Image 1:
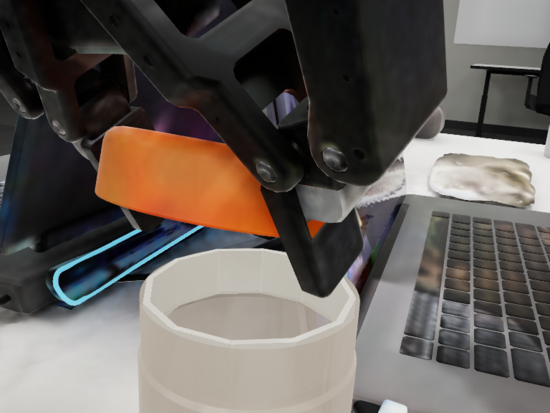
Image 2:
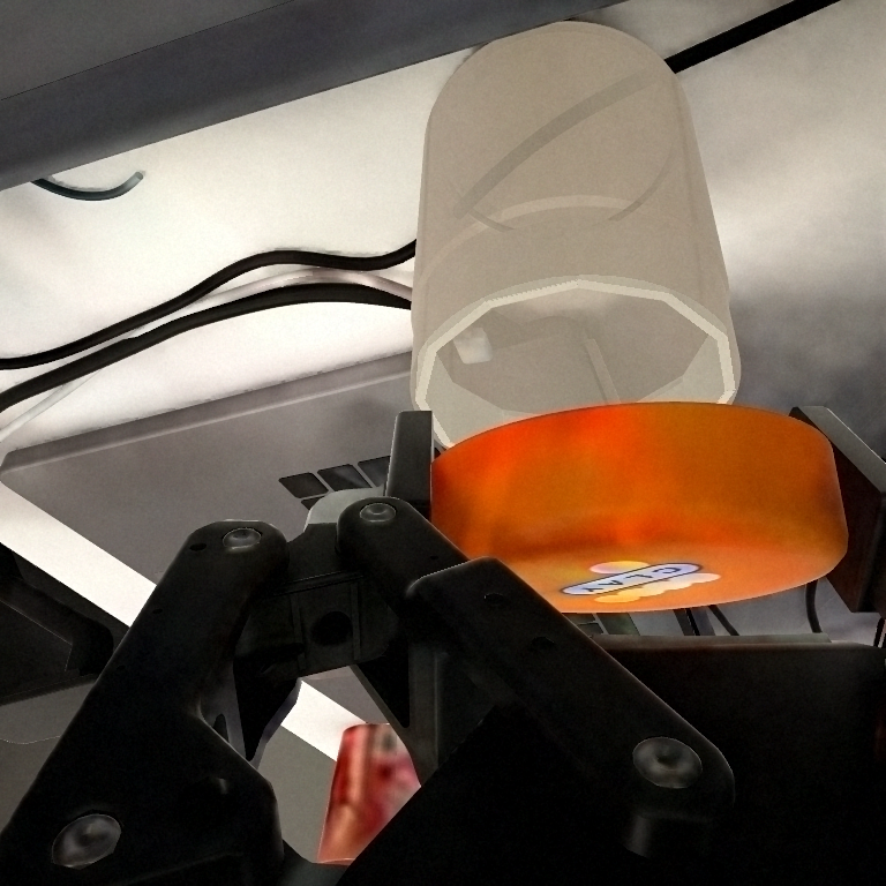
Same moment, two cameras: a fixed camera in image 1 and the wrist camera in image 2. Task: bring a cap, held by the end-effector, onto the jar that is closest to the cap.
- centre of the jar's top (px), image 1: [249, 287]
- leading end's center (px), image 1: [221, 212]
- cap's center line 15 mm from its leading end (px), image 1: [230, 161]
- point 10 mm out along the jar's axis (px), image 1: [251, 257]
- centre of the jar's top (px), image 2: [571, 395]
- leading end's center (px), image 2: [619, 478]
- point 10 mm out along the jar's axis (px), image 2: [574, 434]
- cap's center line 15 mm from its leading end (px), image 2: [626, 558]
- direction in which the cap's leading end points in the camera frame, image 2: [-0.01, -0.94, 0.35]
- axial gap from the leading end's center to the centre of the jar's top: 0.0241 m
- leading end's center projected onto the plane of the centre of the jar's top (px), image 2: [608, 376]
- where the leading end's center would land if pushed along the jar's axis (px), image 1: [220, 286]
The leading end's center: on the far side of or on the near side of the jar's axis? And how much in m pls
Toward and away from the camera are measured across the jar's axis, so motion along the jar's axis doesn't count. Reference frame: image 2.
near side, 0.0049 m
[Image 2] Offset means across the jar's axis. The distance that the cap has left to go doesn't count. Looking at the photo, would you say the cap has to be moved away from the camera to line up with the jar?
Yes
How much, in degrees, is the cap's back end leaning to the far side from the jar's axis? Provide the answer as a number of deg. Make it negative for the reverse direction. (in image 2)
15
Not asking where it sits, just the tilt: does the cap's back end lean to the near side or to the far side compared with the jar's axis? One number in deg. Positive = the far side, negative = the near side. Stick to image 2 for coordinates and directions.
15
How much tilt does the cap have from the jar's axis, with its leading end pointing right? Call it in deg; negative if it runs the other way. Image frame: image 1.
-8
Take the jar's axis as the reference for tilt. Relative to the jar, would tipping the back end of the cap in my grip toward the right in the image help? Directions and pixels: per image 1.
No
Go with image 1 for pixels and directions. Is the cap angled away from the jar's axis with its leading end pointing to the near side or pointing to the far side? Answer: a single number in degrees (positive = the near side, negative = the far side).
12
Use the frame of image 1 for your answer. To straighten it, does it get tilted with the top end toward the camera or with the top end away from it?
Top toward
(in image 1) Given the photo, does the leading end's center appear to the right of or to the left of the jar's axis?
left
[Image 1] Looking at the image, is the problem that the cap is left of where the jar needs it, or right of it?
It's left of it.
